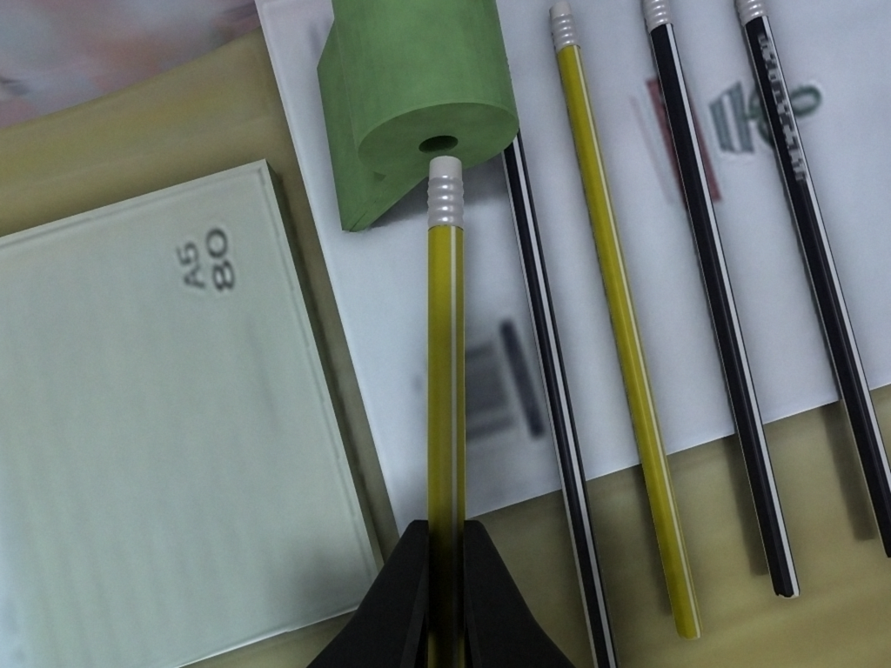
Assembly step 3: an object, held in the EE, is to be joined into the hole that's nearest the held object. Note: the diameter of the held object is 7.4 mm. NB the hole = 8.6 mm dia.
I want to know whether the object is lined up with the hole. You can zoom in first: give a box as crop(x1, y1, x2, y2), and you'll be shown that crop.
crop(360, 40, 600, 280)
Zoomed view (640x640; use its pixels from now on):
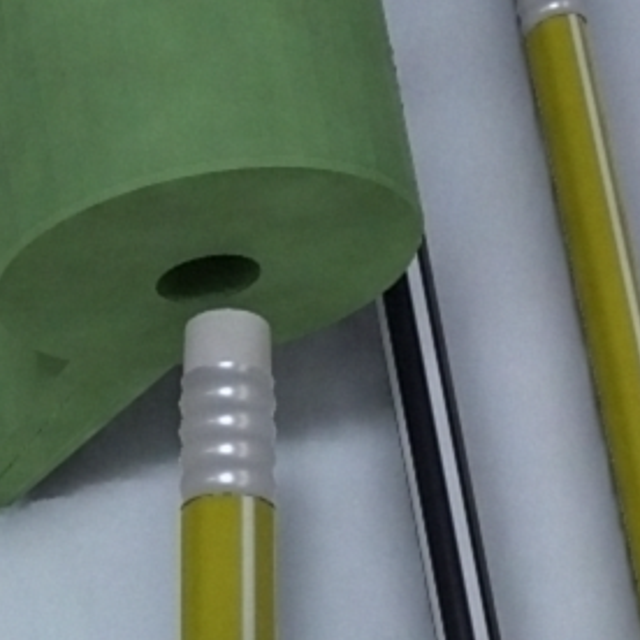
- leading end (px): [227, 321]
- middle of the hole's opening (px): [208, 279]
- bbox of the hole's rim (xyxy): [156, 254, 260, 303]
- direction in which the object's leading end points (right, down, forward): [0.00, -0.99, 0.17]
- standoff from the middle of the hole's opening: 6 mm
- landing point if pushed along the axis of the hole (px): [215, 254]
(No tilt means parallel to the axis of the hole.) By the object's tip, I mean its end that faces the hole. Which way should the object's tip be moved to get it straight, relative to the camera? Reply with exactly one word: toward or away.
toward
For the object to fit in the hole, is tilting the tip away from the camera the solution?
No
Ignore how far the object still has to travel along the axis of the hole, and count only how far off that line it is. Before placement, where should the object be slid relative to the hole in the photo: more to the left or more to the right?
It should be slid more to the left.
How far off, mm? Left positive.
-1 mm
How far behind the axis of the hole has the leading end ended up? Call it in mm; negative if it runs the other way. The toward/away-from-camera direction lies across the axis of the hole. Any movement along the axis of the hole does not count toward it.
-4
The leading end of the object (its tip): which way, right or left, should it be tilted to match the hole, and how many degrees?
Left, 9.3°
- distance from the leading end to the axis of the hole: 4 mm
